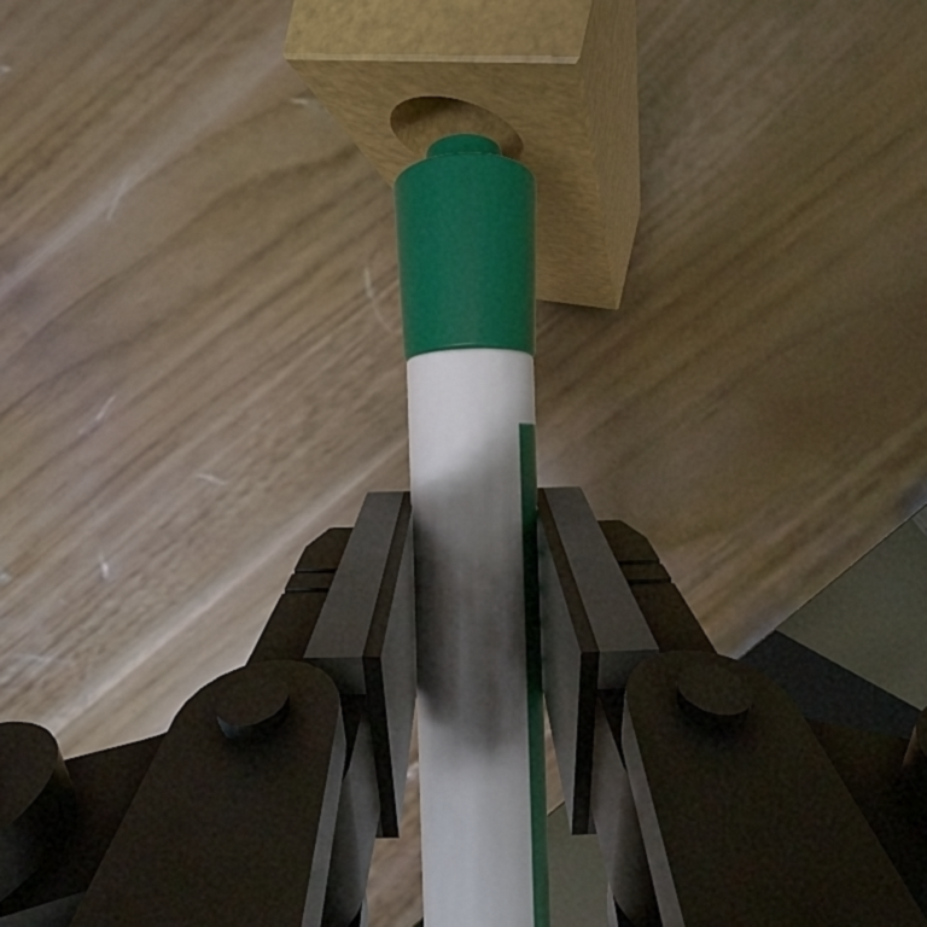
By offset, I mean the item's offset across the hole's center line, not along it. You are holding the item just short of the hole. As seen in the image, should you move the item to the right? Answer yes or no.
No

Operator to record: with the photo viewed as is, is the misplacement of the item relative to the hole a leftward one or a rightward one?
Rightward

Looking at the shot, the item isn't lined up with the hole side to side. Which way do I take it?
Left

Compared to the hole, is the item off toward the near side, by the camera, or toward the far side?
Toward the near side, 13.2 mm.

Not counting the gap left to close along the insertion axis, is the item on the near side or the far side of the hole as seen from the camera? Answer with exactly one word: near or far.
near

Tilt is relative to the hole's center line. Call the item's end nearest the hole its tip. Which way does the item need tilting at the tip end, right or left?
Right

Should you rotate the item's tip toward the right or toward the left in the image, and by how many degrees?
Toward the right, 14°

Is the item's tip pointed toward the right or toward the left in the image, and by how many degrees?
Toward the left, 14°

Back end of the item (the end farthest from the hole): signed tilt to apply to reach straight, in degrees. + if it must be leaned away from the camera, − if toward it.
2°
